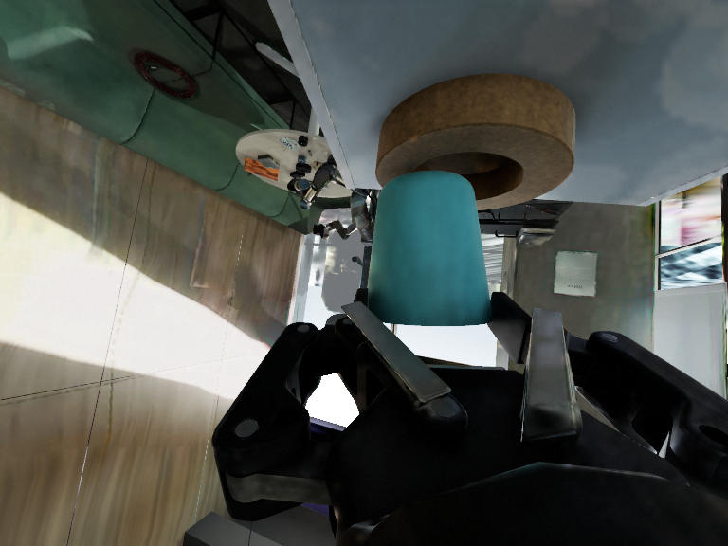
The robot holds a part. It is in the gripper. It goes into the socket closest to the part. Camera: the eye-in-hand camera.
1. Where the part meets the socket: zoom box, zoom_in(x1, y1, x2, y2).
zoom_in(300, 80, 650, 430)
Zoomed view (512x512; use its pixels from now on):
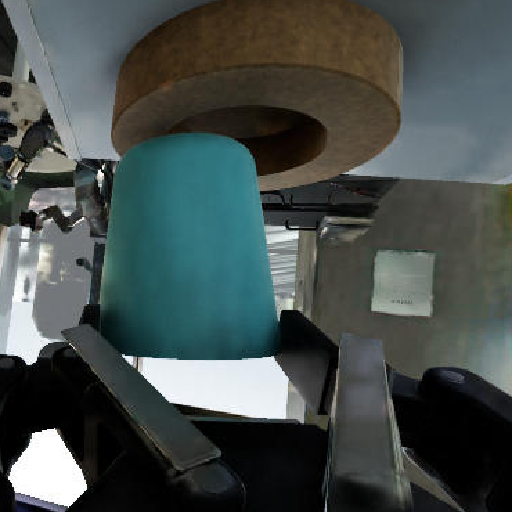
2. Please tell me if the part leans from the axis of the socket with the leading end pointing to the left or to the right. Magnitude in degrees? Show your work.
Leading end at (182, 152)
50 mm back along its center line: (183, 266)
If it were straight, that would be at (171, 265)
The difference has a component of 11.2 px to the right
At about 2.4 px/mm, that's 11.2 / 2.4 = 4.7 mm
Its back end leans asin(4.7 / 50) = 5° that way, so its leading end points to the left
Answer: 5° left
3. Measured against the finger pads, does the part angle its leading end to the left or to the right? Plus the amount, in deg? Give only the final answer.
1° left
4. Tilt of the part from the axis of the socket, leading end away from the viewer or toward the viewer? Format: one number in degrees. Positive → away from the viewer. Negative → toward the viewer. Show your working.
If it were straight, the part would be seen about 65° from end-on
It's seen about 70° from end-on
Its back end leans 70 - 65 = 5° away from the viewer, so its leading end points toward the viewer
Answer: -5
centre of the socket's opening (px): (239, 148)
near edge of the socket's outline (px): (249, 105)
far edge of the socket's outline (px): (232, 177)
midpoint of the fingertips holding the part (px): (185, 319)
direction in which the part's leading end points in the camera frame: [0.00, -1.00, 0.05]
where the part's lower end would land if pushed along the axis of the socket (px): (183, 143)
